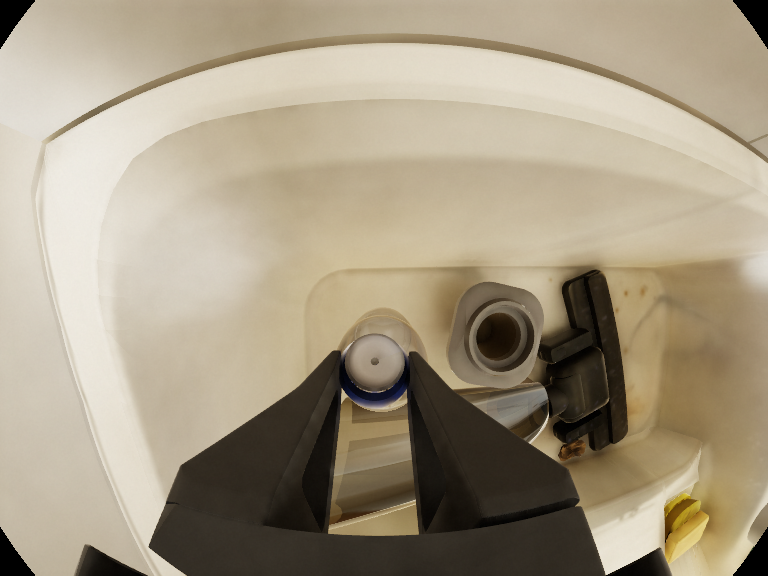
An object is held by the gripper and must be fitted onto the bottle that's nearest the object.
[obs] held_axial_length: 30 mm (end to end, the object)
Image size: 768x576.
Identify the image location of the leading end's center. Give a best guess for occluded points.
(374, 375)
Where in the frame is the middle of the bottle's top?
(380, 390)
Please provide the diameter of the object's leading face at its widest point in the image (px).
66 px
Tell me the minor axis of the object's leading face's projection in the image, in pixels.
64 px
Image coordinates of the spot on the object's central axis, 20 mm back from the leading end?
(374, 367)
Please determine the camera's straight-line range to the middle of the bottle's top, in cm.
14.3 cm
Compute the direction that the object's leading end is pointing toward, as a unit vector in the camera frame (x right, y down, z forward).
[-0.03, 0.42, 0.91]
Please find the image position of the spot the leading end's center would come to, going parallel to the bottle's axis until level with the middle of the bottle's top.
(375, 366)
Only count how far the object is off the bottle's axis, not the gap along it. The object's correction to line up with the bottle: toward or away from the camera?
Away
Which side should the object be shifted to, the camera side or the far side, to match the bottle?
The far side, 10.9 mm.
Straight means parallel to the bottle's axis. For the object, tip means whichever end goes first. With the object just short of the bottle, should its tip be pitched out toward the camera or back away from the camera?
Out toward the camera
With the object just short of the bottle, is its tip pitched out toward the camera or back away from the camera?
Back away from the camera
